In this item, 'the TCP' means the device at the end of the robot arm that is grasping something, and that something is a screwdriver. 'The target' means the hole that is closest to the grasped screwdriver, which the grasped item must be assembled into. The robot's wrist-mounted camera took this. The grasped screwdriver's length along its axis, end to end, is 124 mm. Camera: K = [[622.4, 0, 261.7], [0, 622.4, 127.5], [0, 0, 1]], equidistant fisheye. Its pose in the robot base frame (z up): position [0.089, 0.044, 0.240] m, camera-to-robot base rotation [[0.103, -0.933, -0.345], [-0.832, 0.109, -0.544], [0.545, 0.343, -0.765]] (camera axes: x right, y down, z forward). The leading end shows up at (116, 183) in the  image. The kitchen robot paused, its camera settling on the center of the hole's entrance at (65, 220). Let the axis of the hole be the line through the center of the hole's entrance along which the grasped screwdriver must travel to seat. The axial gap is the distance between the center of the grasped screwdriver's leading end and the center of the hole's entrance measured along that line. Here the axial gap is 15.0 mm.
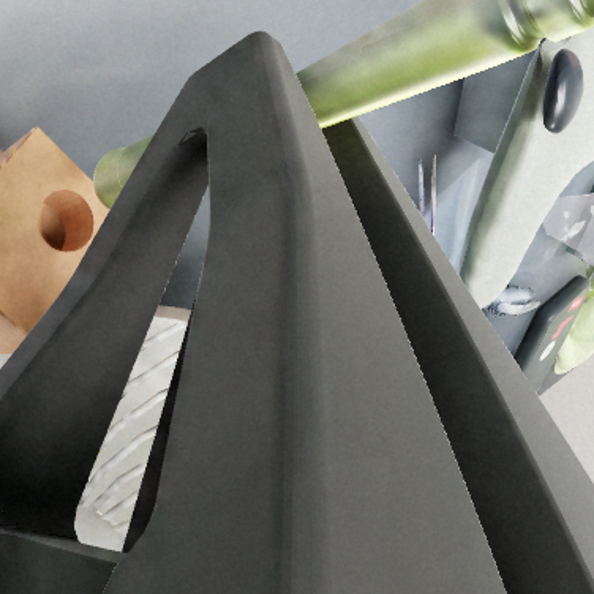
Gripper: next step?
Shift the screwdriver 2.3 mm down in the image and 4.0 mm closer to the camera. Then slide it straight in.

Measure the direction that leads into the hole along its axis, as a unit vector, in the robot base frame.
[-0.58, 0.23, -0.78]

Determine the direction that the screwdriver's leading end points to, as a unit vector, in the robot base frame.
[-0.57, 0.24, -0.78]

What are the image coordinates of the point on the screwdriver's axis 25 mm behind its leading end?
(208, 142)

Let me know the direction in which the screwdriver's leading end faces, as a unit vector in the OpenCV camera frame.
[-0.69, 0.29, 0.66]

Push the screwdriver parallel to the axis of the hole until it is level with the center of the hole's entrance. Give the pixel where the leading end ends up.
(77, 201)

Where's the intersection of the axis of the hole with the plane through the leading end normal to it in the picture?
(103, 204)
